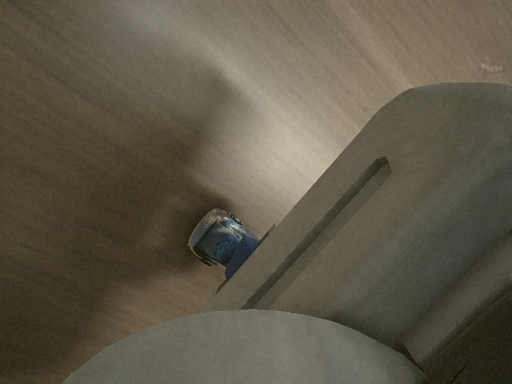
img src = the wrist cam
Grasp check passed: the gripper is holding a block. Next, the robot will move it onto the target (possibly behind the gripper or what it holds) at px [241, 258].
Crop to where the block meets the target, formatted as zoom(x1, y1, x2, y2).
zoom(230, 210, 330, 310)
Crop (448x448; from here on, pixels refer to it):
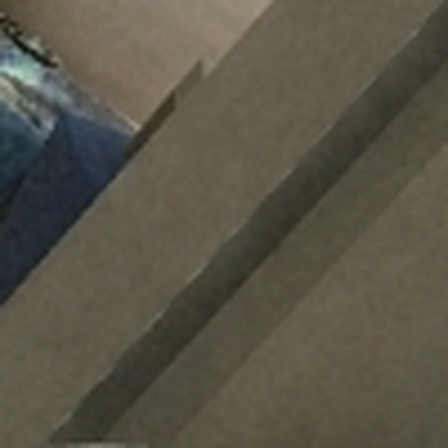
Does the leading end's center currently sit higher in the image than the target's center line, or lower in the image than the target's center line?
Higher
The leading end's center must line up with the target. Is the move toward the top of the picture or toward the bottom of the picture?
Down
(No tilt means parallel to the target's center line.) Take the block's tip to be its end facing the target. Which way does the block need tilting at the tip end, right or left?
Left
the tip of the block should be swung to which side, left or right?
left
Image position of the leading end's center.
(105, 223)
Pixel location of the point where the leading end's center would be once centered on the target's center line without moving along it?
(75, 255)
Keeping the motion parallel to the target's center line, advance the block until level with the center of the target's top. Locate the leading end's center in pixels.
(77, 184)
